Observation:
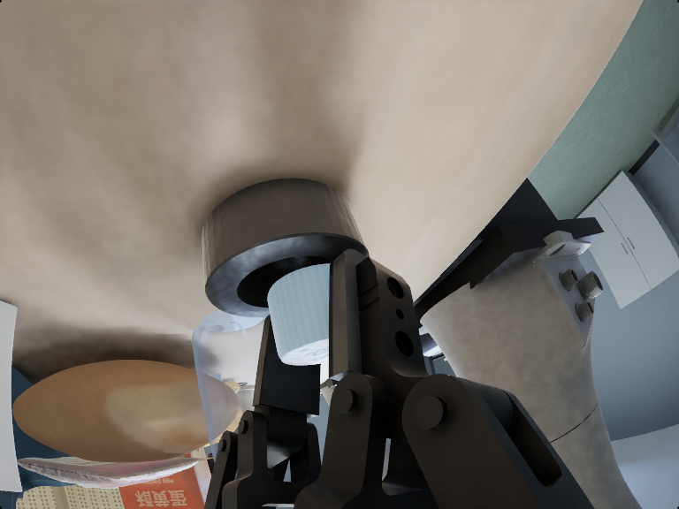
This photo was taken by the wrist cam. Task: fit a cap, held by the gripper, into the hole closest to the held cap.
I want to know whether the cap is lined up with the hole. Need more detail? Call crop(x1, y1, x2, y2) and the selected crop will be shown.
crop(180, 170, 470, 460)
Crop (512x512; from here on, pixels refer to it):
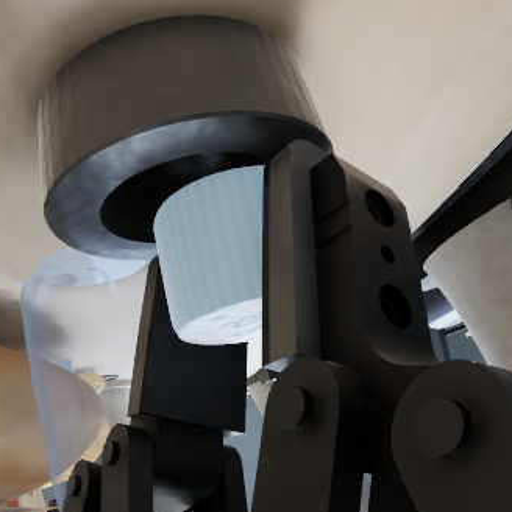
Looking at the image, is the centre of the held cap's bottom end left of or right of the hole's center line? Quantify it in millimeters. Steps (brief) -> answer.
Leading end at x=240, y=211, hole at x=193, y=203
Gap along the axis ≈ 3.0 mm
Pushed straight in, it lands at x=236, y=197
Its miss has a component of 42.7 px right
Scale that way ≈ 5.15 px/mm
Offset = 42.7 / 5.15 = 8.3 mm
=> Right, 8.3 mm
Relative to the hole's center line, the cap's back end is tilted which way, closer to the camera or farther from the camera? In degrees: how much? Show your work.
If it were straight, the cap would be seen about 67° from end-on
It's seen about 64° from end-on
Its back end leans 67 - 64 = 3° closer to the camera, so its leading end points farther from the camera
=> Closer, 3°
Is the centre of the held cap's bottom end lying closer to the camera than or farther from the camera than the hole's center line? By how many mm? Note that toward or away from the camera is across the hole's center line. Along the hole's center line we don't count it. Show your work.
Leading end at x=240, y=211, hole at x=193, y=203
Gap along the axis ≈ 3.0 mm
Pushed straight in, it lands at x=236, y=197
Its miss has a component of 4.5 px farther from the camera
Scale that way ≈ 2.17 px/mm
Offset = 4.5 / 2.17 = 2.1 mm
=> Farther, 2.1 mm
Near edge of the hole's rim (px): x=177, y=158
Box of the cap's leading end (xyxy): [153, 163, 324, 247]
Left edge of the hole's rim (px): x=104, y=226
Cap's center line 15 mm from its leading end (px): x=256, y=283
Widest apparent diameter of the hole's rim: 189 px
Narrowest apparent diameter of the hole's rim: 82 px
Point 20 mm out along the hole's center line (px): x=219, y=302
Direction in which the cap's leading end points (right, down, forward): [-0.23, -0.82, 0.52]
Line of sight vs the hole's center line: 65°
